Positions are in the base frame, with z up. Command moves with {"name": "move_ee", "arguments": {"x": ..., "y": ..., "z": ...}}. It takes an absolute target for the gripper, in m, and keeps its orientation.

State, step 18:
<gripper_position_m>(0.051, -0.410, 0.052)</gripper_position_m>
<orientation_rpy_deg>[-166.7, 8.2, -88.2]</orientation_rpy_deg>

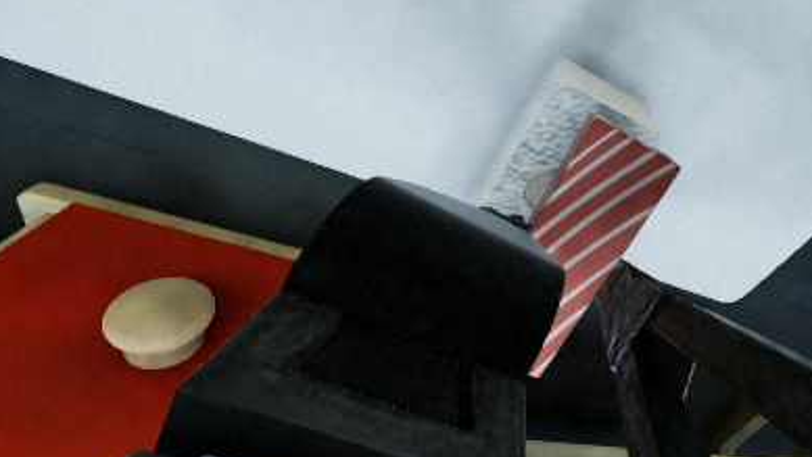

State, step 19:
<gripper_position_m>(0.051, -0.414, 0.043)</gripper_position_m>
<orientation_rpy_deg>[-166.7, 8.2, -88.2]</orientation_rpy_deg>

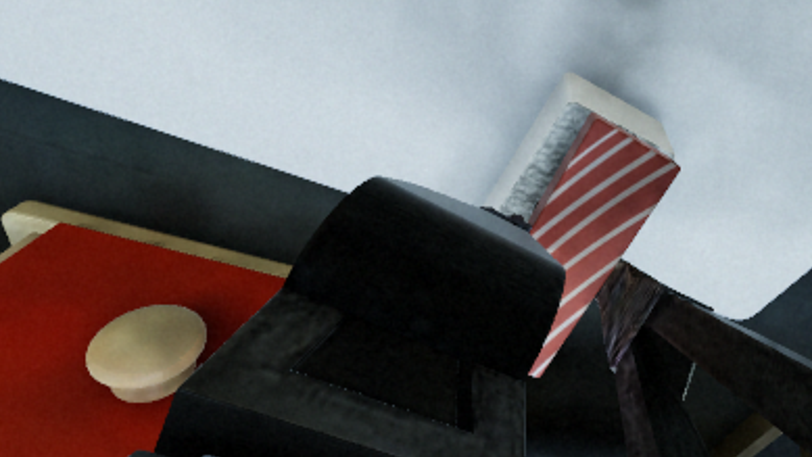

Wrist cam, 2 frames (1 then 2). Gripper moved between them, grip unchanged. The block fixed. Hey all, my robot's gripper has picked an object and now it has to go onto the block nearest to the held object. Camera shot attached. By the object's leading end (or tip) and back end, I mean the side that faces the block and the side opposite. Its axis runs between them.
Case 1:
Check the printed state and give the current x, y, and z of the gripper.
(0.051, -0.414, 0.043)
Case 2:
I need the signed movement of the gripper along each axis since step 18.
(0.000, -0.004, -0.009)
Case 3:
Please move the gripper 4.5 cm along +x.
{"name": "move_ee", "arguments": {"x": 0.096, "y": -0.414, "z": 0.043}}
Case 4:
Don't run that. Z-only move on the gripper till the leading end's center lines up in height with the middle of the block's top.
{"name": "move_ee", "arguments": {"x": 0.051, "y": -0.414, "z": 0.031}}
